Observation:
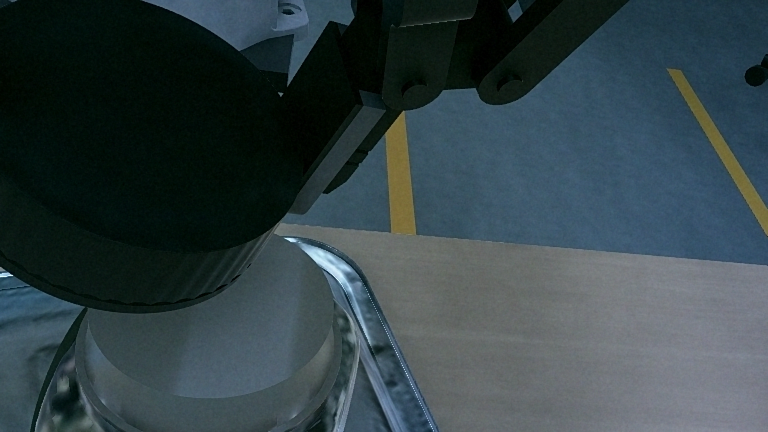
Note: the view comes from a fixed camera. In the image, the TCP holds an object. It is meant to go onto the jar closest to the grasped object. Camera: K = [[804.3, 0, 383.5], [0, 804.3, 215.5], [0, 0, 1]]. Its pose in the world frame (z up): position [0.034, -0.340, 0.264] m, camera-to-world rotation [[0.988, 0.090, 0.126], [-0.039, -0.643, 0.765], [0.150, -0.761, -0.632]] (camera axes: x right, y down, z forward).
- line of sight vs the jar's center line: 44°
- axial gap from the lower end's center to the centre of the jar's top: 35 mm

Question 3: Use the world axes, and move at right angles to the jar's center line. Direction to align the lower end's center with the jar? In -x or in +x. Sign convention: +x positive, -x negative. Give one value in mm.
19

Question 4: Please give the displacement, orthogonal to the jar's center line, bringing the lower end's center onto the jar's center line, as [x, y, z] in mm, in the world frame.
[19.4, 1.4, 0.0]

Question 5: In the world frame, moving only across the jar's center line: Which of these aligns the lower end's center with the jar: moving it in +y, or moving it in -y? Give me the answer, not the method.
+y
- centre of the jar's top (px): (214, 300)

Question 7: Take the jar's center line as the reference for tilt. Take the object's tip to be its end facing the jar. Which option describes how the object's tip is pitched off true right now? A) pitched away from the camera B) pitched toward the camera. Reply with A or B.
A

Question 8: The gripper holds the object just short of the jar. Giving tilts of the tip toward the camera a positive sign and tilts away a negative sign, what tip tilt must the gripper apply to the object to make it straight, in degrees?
+12°
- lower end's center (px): (116, 175)
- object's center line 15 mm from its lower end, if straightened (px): (111, 111)
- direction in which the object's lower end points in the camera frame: [-0.50, 0.59, 0.64]

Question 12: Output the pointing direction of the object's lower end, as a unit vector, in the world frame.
[-0.36, 0.13, -0.92]

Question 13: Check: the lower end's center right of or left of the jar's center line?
left

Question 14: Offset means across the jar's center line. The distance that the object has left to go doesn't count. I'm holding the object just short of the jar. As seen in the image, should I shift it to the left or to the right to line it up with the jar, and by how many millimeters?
To the right, 19 mm
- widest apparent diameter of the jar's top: 248 px
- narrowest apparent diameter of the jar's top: 177 px
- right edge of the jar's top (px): (333, 293)
